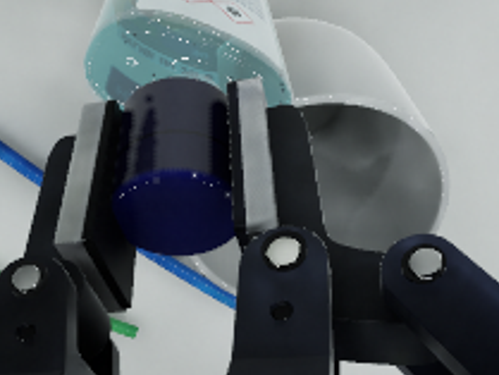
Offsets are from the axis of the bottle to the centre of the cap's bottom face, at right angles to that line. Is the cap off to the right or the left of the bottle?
It's off to the left.
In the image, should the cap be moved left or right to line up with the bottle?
Right
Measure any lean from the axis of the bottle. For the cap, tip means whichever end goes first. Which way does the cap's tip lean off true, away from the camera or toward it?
Toward
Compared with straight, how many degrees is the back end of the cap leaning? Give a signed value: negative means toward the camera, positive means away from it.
+11°
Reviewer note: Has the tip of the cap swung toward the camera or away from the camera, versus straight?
The tip has swung 11° toward the camera.
